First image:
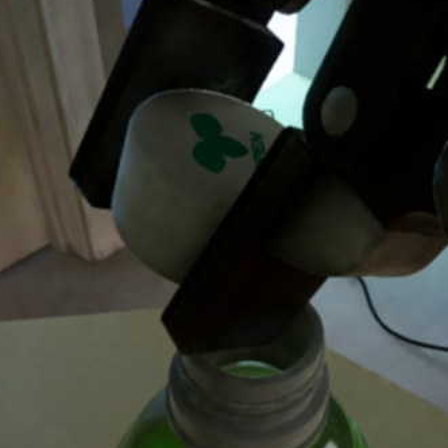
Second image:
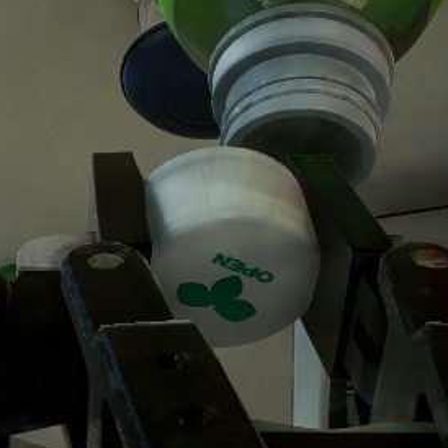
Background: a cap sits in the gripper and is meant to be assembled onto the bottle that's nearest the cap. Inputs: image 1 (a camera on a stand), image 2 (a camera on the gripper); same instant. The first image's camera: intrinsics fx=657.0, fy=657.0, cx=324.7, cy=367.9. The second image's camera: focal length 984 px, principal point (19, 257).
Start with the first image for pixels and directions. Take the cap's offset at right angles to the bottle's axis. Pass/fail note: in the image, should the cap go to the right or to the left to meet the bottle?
To the right

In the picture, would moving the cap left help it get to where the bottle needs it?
No

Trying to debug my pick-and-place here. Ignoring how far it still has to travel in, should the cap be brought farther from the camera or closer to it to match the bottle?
Closer

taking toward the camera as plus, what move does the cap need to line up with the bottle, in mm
+10.7 mm

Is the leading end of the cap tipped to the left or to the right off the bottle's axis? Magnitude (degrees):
Left, 17°
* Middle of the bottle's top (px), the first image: (252, 328)
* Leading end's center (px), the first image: (202, 230)
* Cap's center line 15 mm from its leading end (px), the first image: (227, 159)
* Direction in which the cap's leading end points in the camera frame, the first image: [-0.39, 0.58, 0.71]
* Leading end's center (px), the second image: (212, 215)
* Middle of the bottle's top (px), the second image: (298, 159)
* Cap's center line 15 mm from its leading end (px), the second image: (226, 277)
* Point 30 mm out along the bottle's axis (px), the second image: (295, 308)
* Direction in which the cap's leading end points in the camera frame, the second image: [0.01, -0.67, 0.74]
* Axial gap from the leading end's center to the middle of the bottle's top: 12.7 mm
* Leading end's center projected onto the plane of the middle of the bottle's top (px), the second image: (217, 157)
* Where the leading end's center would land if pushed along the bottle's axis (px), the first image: (204, 284)

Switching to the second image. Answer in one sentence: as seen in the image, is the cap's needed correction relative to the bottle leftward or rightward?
Its needed correction is rightward.

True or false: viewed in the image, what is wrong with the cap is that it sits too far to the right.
False
